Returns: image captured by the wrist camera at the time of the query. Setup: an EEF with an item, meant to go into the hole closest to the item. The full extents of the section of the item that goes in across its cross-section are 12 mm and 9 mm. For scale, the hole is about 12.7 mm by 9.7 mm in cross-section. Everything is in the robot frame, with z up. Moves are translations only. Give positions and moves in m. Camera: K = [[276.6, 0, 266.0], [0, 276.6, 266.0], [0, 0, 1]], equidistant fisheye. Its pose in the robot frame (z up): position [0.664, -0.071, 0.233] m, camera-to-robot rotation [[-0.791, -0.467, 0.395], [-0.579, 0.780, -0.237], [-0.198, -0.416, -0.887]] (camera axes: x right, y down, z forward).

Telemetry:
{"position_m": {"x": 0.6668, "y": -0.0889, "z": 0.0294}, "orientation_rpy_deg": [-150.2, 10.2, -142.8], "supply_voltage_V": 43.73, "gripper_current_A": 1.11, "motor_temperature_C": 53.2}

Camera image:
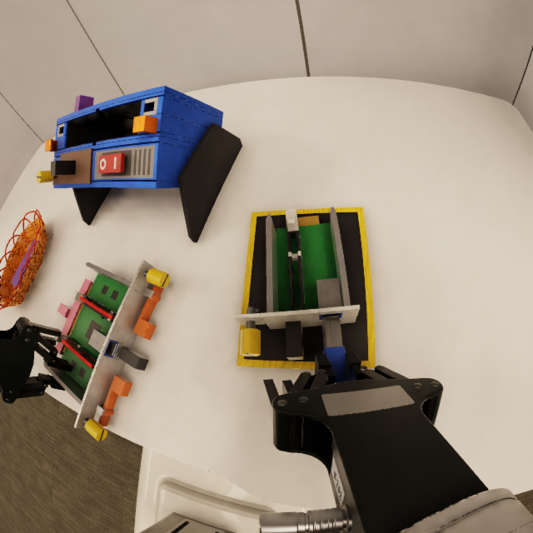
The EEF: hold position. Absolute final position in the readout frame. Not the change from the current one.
{"x": 0.6668, "y": -0.0889, "z": 0.0294}
